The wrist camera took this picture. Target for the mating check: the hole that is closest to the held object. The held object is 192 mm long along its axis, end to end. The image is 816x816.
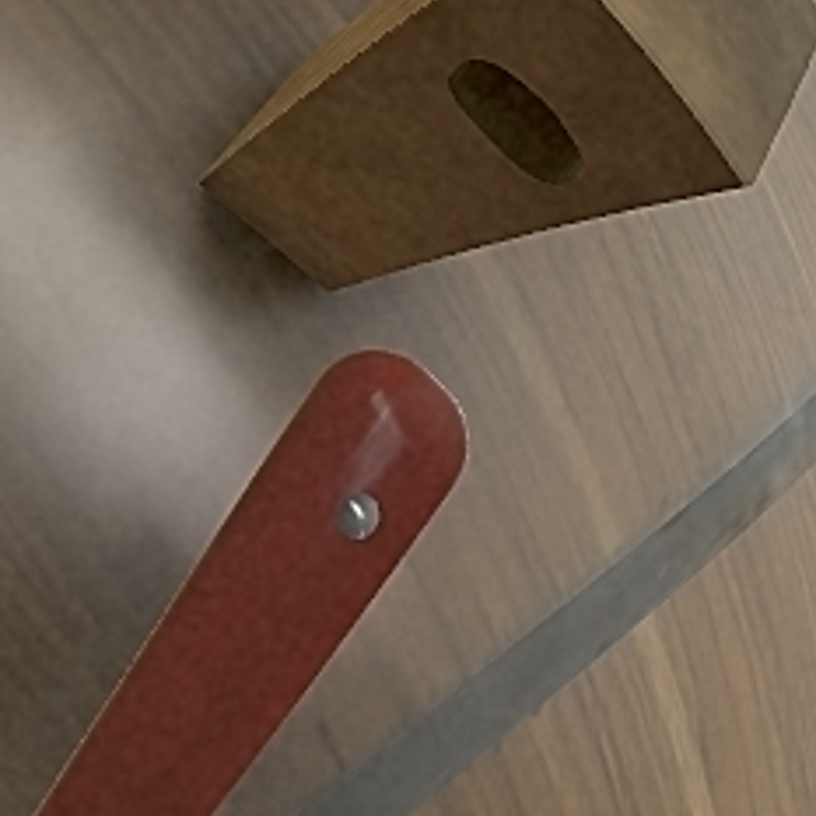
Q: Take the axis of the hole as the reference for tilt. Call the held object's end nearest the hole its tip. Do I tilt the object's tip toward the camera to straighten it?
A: No.
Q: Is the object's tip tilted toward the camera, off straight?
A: Yes.
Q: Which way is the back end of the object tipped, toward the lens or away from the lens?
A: Away from the lens
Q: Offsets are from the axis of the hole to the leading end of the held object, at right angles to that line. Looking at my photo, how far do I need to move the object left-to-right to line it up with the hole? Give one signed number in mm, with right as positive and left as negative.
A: -7 mm
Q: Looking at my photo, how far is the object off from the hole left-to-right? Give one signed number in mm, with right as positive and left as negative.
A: +7 mm
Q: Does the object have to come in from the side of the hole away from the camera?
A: Yes
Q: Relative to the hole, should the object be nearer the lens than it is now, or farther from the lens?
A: Nearer
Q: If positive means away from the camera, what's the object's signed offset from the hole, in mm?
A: +1 mm
